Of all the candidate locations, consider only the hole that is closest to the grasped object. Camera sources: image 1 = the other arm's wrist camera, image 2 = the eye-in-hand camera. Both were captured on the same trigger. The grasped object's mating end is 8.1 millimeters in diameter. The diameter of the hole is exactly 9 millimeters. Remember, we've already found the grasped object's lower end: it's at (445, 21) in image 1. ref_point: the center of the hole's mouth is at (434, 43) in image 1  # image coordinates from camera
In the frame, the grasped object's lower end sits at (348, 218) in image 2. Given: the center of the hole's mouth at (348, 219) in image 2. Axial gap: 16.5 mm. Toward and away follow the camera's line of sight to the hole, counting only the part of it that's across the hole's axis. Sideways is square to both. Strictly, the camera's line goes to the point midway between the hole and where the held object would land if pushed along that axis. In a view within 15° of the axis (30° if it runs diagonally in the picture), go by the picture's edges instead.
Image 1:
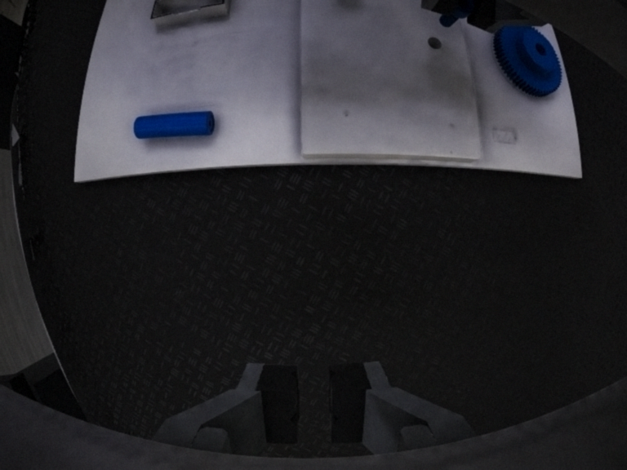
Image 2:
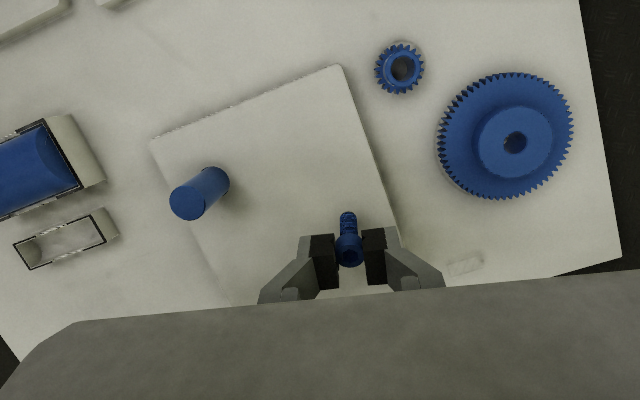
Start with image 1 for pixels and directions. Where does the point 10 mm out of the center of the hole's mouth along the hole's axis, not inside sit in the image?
(440, 35)
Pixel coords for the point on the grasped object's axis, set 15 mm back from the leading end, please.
(454, 12)
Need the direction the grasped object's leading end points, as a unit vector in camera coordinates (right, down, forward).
[0.06, -0.29, 0.96]
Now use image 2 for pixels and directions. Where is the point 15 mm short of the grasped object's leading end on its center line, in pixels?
(349, 237)
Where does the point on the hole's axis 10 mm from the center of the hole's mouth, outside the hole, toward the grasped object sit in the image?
(348, 226)
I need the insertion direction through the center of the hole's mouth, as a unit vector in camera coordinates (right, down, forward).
[0.06, -0.31, 0.95]
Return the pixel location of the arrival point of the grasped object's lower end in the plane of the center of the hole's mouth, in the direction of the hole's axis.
(347, 207)
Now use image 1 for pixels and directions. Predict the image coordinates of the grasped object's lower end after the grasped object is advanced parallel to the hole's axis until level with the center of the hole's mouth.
(436, 35)
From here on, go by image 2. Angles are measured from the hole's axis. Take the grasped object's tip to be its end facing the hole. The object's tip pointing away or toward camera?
toward
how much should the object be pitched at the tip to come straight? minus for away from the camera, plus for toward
-14°
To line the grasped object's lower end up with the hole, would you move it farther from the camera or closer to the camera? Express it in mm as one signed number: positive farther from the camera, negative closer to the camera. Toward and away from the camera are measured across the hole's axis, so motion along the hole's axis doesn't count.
+7.0
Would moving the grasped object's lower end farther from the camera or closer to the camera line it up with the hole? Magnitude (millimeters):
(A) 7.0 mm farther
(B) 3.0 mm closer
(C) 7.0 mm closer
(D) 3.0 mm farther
A
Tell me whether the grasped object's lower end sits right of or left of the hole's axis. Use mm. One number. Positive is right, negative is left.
0.0
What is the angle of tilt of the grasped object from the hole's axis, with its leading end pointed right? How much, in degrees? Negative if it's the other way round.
0
